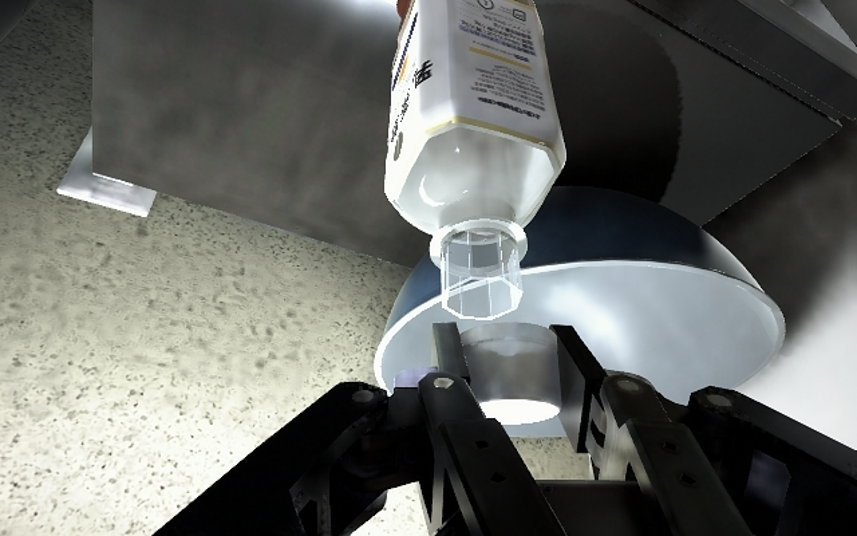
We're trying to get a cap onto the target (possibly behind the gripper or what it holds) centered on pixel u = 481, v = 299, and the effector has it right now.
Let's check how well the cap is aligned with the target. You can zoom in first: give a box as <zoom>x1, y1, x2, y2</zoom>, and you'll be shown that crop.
<zoom>390, 250, 610, 470</zoom>
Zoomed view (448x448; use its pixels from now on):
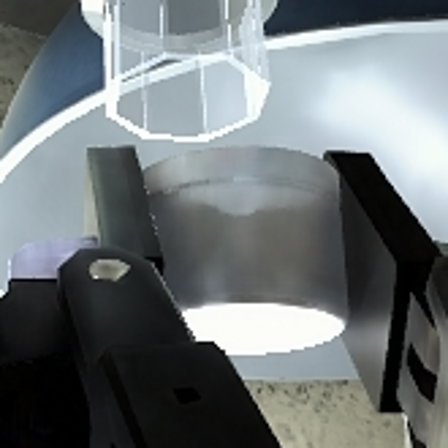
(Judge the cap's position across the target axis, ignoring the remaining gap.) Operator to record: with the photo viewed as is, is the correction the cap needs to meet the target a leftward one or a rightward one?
Leftward
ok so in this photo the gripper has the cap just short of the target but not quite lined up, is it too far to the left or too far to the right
too far to the right
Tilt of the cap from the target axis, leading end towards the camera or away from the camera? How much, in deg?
6.4 degrees towards
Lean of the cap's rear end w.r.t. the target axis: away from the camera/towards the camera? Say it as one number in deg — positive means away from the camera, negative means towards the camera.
+6.4
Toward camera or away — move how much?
2.0 mm toward the camera.
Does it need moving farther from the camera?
No.
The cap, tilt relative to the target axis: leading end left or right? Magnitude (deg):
0.9 degrees right
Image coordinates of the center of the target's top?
[185, 100]
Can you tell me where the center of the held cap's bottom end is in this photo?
[231, 186]
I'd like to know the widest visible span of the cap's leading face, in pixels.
213
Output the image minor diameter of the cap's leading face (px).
77
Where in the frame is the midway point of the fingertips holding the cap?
[222, 206]
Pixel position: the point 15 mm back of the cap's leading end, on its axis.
[238, 285]
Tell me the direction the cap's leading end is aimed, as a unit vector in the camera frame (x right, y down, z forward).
[0.00, -0.87, 0.49]
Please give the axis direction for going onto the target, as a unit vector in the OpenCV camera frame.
[0.00, -0.81, 0.58]
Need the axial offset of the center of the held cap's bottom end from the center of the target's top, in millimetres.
14.5
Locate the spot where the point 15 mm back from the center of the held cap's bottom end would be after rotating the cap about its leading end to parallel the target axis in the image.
[240, 281]
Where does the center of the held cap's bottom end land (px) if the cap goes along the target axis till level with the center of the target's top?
[224, 104]
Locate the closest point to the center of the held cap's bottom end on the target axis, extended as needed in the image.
[191, 182]
